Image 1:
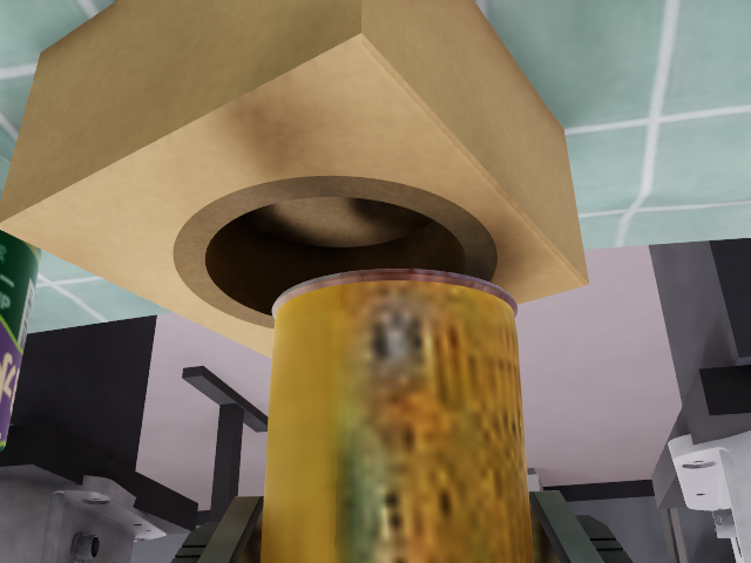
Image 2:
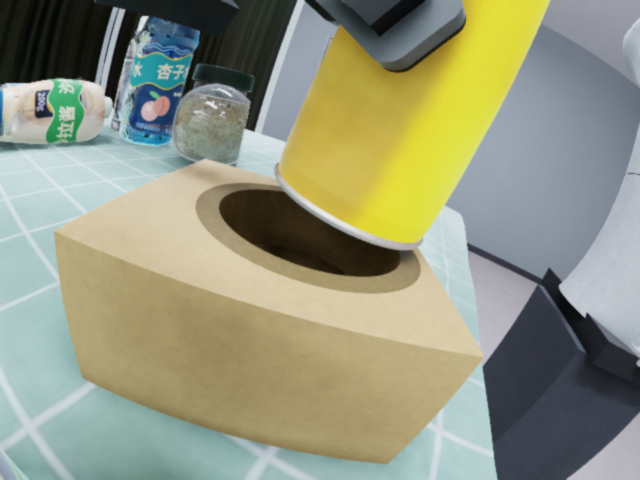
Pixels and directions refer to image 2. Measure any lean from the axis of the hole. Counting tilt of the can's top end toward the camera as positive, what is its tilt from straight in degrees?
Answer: 4.4°
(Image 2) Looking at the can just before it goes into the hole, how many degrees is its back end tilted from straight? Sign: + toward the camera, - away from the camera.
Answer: +4.4°
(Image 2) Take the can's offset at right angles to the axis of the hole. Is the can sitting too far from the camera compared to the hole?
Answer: Yes
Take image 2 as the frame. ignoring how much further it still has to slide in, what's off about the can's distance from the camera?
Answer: it's too far
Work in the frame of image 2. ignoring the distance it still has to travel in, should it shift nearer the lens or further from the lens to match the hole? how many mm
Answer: nearer the lens, 9.2 mm
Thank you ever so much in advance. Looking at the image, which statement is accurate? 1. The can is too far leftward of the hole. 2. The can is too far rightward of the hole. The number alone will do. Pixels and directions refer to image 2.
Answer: 2
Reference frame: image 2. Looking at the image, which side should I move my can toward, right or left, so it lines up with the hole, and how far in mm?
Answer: Left, 8.3 mm
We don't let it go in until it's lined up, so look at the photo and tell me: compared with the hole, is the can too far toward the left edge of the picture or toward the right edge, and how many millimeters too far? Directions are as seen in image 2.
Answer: Toward the right edge, 8.3 mm
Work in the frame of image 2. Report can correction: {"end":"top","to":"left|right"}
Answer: {"end":"top","to":"left"}
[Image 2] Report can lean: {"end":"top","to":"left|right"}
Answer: {"end":"top","to":"right"}
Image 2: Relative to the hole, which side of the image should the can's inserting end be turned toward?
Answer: Right
